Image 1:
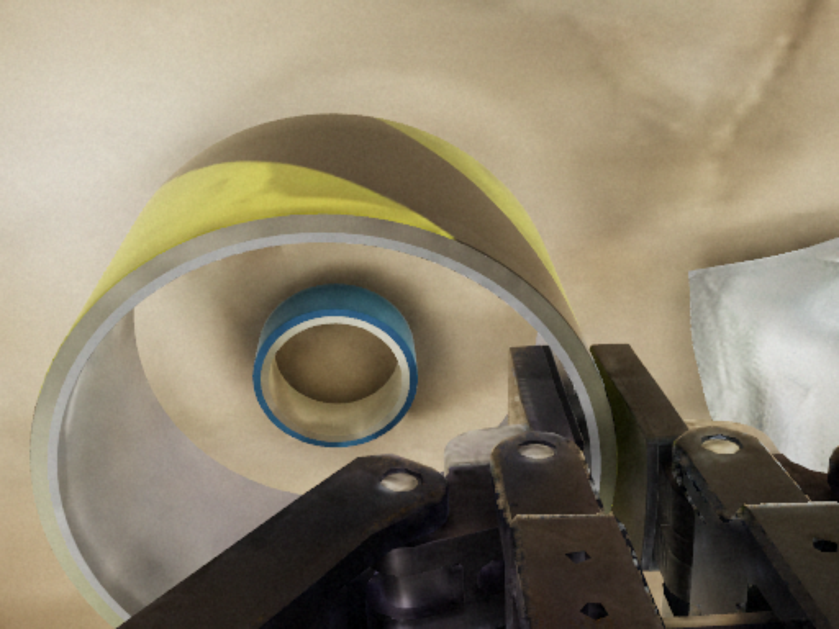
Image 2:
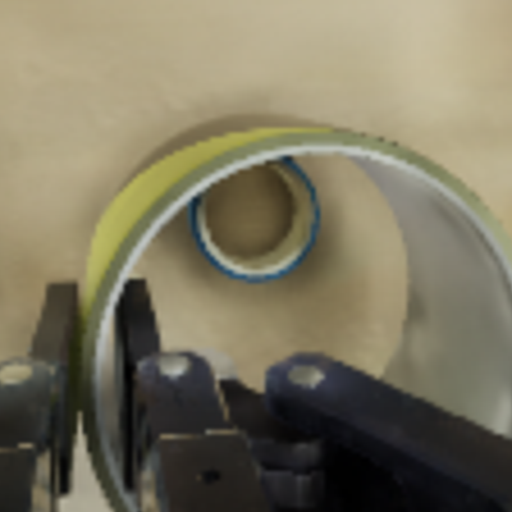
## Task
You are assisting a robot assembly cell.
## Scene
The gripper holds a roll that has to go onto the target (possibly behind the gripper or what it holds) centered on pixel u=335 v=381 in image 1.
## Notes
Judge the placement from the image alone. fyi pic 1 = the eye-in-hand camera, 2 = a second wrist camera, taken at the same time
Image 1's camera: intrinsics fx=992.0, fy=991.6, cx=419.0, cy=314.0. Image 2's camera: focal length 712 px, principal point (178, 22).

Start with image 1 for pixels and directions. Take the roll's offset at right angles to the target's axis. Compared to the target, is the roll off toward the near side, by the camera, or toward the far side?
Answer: Toward the near side, 16 mm.

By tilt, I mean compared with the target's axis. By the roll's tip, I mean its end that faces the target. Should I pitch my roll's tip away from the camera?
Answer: No.

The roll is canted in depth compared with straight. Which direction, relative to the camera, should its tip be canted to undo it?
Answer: Toward the camera
